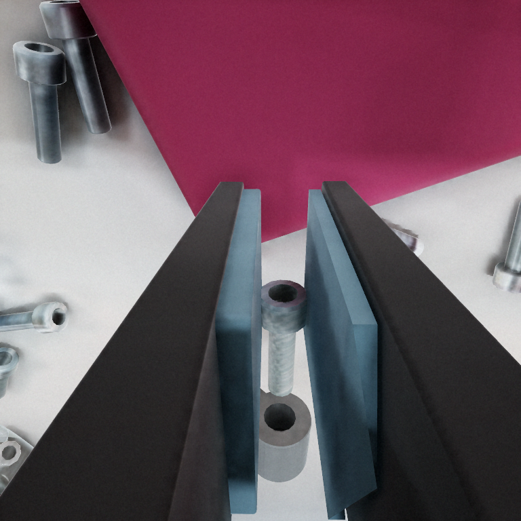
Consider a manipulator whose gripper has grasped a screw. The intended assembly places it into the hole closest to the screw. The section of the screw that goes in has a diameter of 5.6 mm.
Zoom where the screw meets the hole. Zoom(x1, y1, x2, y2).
zoom(120, 231, 410, 521)
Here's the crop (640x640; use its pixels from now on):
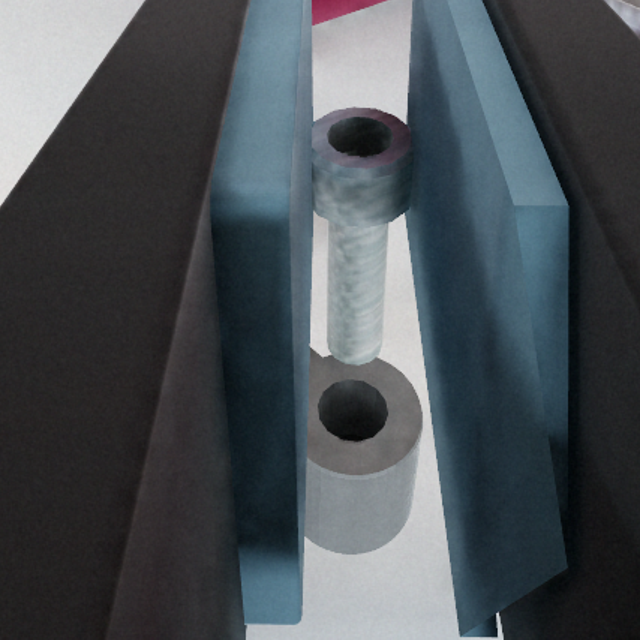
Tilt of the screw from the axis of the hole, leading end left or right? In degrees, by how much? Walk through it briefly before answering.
Leading end at [354, 345]
20 mm back along its center line: [358, 191]
If it were straight, that would be at [363, 192]
The difference has a component of 4.7 px left
At about 11.5 px/mm, that's 4.7 / 11.5 = 0.4 mm
Its rear end leans asin(0.4 / 20) = 1° that way, so its leading end points right
Answer: Right, 1 deg
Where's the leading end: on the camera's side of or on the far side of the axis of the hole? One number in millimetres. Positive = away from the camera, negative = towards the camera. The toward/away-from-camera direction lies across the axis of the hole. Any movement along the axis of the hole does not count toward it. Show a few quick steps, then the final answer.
Leading end at [354, 345], hole at [352, 409]
Gap along the axis ≈ 17.2 mm
Pushed straight in, it lands at [348, 448]
Its miss has a component of 39.3 px towards the camera
Scale that way ≈ 7.94 px/mm
Offset = 39.3 / 7.94 = 4.9 mm
Answer: -4.9
